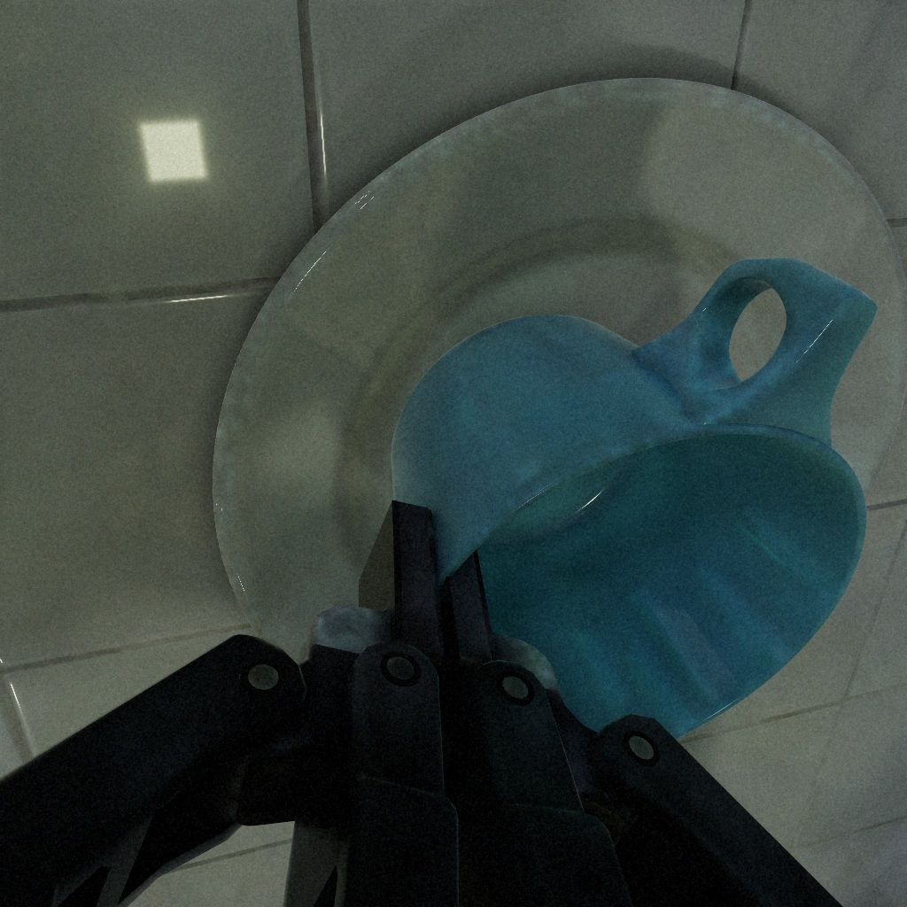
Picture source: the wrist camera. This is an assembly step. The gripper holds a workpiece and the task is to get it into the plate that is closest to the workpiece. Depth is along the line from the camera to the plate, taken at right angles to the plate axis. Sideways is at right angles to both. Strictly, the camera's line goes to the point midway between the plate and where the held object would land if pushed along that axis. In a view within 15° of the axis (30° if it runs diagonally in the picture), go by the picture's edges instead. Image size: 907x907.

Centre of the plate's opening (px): (592, 473)
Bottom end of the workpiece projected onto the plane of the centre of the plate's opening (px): (502, 404)
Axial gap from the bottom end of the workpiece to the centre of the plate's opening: 15.1 mm
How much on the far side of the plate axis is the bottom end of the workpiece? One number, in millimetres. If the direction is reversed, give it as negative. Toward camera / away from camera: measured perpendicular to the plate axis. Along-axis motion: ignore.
-38.3
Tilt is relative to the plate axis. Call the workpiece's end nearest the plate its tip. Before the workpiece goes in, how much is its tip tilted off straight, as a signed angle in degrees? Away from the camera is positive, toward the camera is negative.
-6°
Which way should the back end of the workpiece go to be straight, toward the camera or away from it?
Toward the camera, by 6°.
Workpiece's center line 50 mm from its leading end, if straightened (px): (608, 552)
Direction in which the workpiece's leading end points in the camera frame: [-0.31, -0.59, 0.75]
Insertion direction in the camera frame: [-0.28, -0.50, 0.82]
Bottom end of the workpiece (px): (521, 431)
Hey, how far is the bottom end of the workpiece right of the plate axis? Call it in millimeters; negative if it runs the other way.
-8.3
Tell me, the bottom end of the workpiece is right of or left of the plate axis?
Left
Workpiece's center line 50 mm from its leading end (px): (611, 571)
